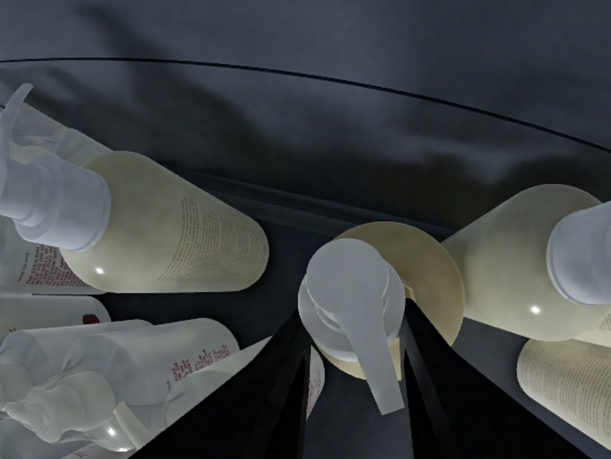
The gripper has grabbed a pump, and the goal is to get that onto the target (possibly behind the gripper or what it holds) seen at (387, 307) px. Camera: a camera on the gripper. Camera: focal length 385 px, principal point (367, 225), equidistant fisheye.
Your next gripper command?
Tilt the pump's tail end 17° toward the bottom of the picture, pivoting on its leading end. Move the pump 10.8 mm to the right and 1.8 mm toward the top of the picture. Then guide it straight on.

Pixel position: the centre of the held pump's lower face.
(354, 315)

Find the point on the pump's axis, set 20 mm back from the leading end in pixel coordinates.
(351, 298)

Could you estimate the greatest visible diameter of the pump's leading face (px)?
93 px

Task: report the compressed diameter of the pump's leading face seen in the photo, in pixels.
90 px

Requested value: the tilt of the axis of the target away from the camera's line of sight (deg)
4°

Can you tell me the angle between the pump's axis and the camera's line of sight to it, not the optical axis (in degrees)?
13°

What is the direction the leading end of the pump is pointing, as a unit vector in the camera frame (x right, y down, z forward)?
[0.01, 0.44, 0.90]

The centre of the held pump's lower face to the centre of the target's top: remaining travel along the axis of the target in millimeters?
Unclear from nearly end-on: about 5 to 19 mm. A side view would settle it.

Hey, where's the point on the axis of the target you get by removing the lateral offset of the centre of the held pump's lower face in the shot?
(389, 309)

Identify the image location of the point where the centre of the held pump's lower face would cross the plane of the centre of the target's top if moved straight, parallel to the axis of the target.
(356, 312)
